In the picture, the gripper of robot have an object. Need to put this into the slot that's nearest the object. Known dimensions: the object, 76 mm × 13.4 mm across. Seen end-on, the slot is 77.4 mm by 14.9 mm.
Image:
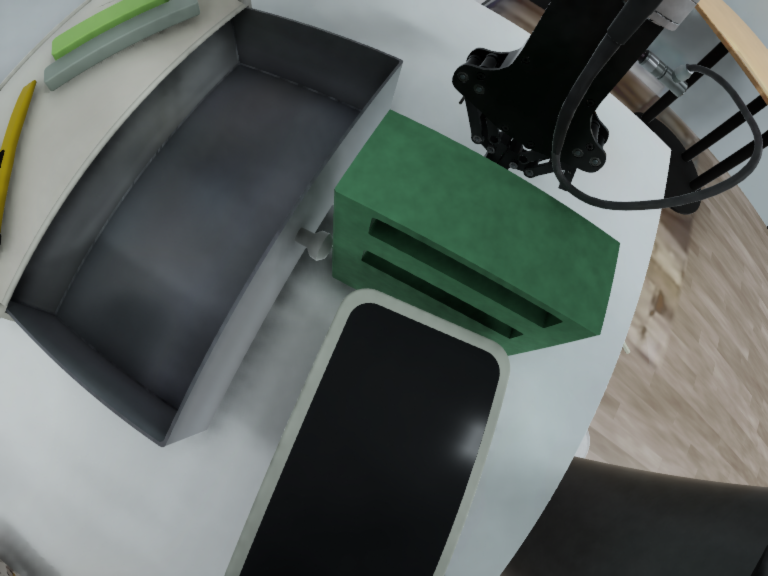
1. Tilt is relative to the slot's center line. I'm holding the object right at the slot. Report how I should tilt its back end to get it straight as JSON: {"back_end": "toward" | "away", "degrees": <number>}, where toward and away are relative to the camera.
{"back_end": "away", "degrees": 7}

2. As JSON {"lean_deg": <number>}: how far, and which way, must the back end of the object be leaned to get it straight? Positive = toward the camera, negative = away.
{"lean_deg": -7}

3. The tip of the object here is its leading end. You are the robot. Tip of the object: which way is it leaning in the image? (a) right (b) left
b
